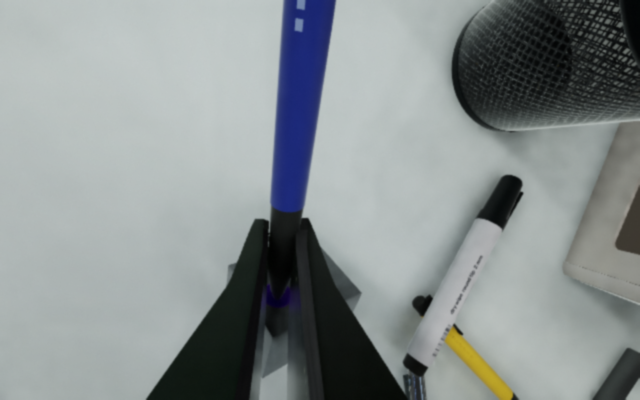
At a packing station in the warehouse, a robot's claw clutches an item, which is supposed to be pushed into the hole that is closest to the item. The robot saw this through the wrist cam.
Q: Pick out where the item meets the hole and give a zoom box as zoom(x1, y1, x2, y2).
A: zoom(210, 220, 320, 330)
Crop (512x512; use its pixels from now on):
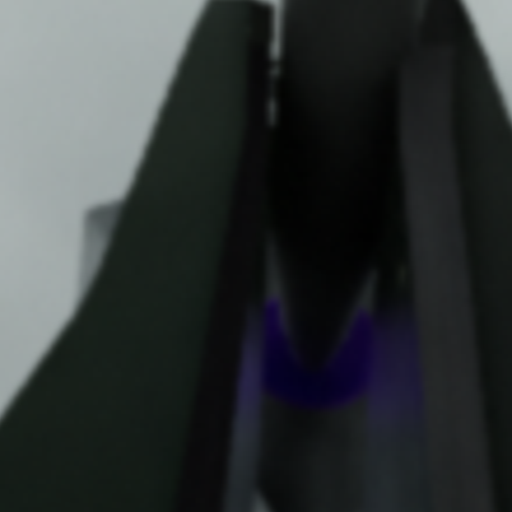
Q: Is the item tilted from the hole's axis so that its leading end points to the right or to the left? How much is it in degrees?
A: Right, 5°
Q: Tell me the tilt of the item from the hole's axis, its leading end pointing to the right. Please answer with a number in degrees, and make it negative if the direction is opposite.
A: 5
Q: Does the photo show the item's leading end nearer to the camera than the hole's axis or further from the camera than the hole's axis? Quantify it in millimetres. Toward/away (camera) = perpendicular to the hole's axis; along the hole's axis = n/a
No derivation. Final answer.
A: Nearer, 1.6 mm
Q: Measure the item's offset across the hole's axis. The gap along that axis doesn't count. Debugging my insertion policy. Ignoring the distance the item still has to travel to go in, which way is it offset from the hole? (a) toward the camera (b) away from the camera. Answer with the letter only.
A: a
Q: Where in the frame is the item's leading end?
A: (313, 358)
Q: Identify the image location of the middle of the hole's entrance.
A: (313, 347)
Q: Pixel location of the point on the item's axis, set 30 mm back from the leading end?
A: (344, 71)
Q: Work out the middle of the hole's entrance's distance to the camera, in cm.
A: 12.3 cm
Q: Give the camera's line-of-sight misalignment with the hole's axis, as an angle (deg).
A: 38°
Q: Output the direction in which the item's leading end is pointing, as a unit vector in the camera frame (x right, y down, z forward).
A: [-0.15, 0.82, 0.55]
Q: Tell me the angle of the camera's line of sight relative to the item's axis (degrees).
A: 39°
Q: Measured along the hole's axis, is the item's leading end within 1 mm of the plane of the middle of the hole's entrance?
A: Yes
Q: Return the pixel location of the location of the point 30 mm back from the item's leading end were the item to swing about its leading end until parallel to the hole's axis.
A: (380, 79)
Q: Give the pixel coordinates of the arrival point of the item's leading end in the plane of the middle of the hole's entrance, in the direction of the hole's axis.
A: (311, 363)
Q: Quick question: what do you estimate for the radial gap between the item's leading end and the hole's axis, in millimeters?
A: 1.6 mm
